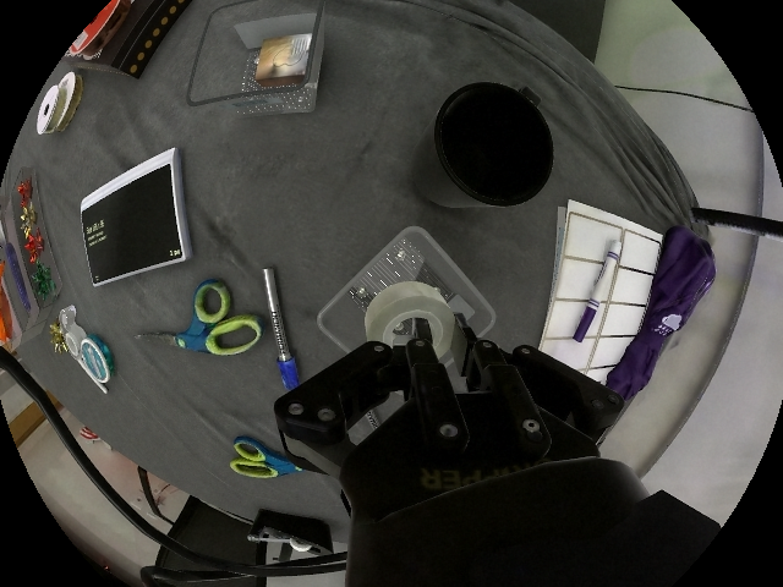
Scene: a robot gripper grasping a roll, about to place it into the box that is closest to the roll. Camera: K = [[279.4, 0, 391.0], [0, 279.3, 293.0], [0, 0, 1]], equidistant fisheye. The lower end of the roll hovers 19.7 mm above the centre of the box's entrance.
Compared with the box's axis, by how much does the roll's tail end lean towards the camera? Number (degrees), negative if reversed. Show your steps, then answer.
If it were straight, the roll would be seen about 24° from end-on
It's seen about 34° from end-on
Its tail end leans 34 - 24 = 10° farther from the camera, so its leading end points closer to the camera
=> -10
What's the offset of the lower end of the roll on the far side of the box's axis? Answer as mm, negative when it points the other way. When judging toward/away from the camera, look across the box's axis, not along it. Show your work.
Leading end at (408, 318), box at (410, 321)
Gap along the axis ≈ 19.7 mm
Pushed straight in, it lands at (404, 308)
Its miss has a component of 14.4 px closer to the camera
Scale that way ≈ 1.31 px/mm
Offset = 14.4 / 1.31 = 11.0 mm
=> -11.0
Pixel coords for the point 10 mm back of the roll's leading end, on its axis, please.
(412, 327)
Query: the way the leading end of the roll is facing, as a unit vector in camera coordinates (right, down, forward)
[-0.14, -0.45, 0.88]
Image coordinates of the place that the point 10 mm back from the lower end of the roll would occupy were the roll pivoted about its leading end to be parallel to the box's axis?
(411, 325)
